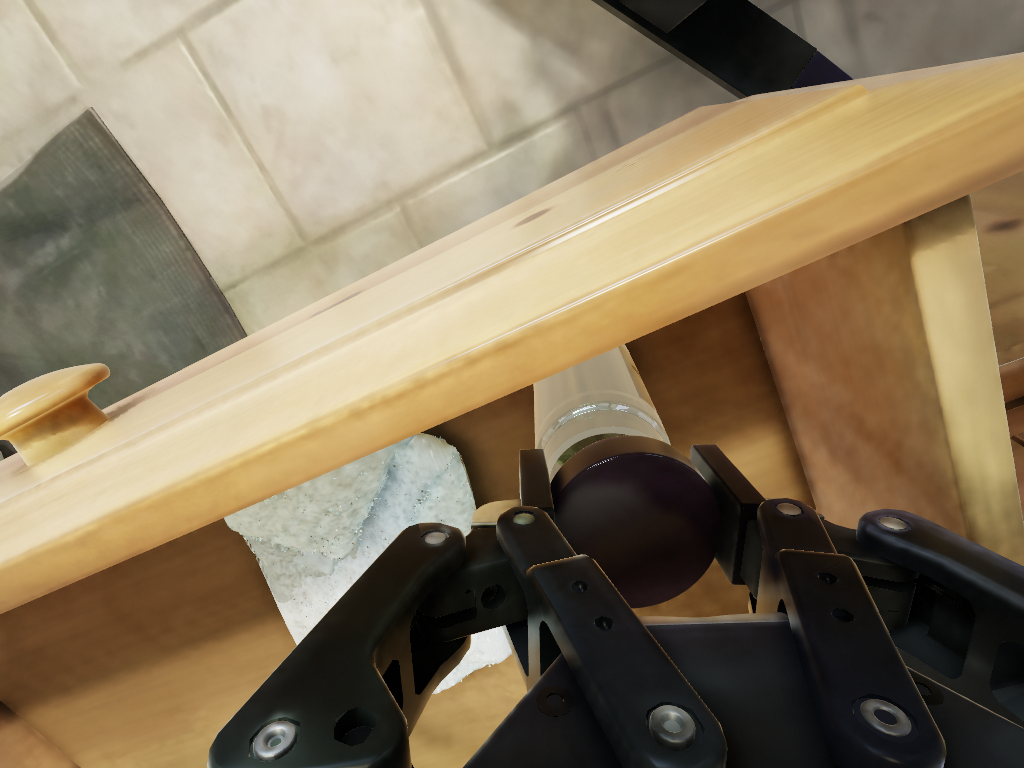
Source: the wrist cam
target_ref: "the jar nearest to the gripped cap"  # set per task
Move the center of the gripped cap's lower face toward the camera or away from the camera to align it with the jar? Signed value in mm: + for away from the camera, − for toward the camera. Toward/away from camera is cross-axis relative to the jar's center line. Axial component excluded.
-2
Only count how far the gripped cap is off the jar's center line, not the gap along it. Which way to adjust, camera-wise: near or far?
Near.
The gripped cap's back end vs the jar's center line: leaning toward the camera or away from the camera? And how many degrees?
Toward, 7°
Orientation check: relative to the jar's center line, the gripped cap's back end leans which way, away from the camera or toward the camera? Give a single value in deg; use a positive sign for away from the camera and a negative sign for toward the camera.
-7
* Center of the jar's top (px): x=608, y=486
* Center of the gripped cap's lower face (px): x=625, y=511
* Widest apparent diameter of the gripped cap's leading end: 165 px
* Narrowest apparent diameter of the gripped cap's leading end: 145 px
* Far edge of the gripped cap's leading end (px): x=641, y=579
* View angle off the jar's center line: 34°
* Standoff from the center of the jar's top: 11 mm
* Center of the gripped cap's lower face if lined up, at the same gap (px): x=613, y=508
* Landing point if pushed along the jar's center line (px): x=619, y=488
